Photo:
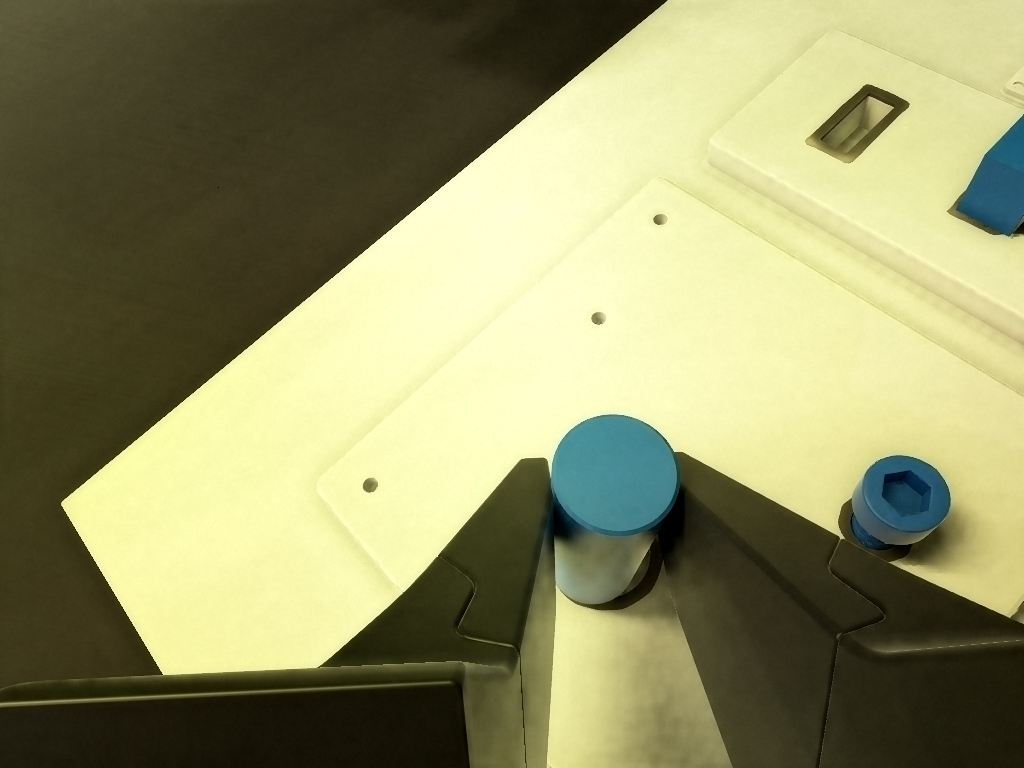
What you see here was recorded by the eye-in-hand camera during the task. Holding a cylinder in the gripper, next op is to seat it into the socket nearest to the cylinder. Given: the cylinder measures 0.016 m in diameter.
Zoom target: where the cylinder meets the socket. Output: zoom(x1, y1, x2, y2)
zoom(470, 410, 700, 640)
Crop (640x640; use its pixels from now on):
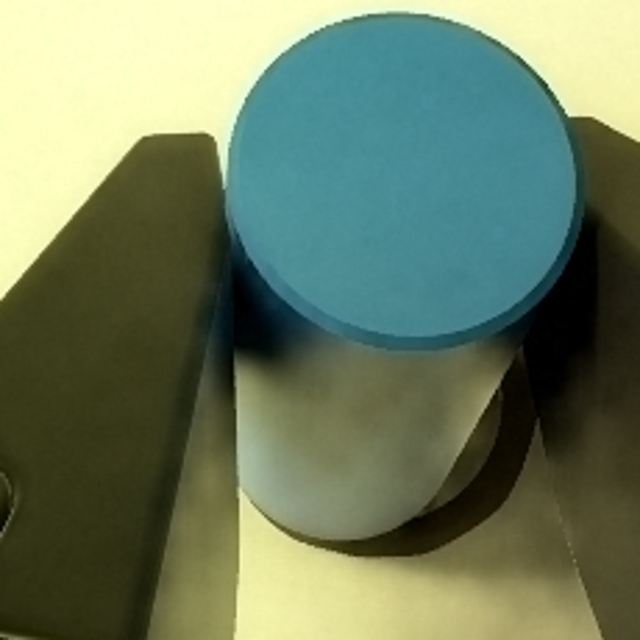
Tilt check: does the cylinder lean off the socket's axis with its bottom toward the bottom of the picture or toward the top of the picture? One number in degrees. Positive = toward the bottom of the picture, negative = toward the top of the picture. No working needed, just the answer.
-1
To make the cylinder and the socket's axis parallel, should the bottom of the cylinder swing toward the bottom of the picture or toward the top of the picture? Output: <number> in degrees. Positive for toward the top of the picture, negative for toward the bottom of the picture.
-1
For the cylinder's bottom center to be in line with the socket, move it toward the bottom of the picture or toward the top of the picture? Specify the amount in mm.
2 mm up
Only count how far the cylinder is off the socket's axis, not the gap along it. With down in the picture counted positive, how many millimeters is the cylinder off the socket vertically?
2 mm
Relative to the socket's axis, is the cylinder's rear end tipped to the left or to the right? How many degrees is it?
8° right
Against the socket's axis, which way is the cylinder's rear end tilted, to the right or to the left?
Right
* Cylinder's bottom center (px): (336, 417)
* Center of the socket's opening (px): (374, 395)
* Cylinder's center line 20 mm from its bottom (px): (358, 339)
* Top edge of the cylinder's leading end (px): (330, 299)
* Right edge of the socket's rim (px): (502, 389)
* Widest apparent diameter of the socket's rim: 255 px
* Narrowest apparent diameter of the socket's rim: 246 px
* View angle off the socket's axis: 15°
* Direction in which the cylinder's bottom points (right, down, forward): [0.03, 0.44, 0.90]
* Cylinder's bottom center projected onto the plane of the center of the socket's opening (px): (340, 428)
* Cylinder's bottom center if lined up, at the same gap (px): (371, 383)
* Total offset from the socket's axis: 3 mm
